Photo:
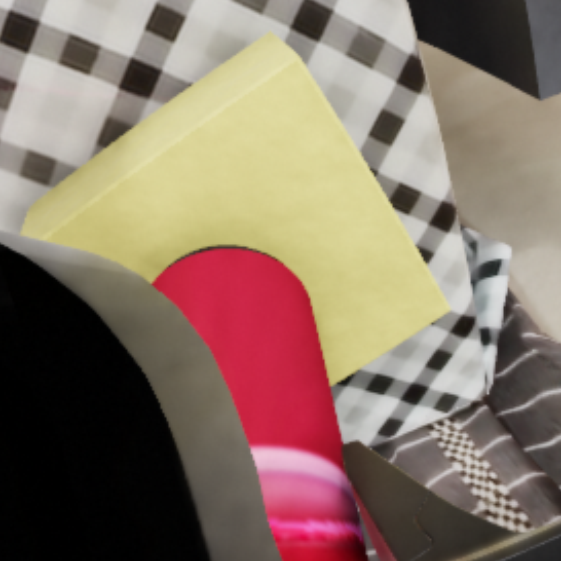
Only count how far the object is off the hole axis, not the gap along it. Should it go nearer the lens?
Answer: No
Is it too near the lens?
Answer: Yes
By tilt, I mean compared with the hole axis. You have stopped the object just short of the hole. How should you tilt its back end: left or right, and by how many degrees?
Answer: Right, 3.1°
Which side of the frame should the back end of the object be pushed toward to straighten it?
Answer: Right
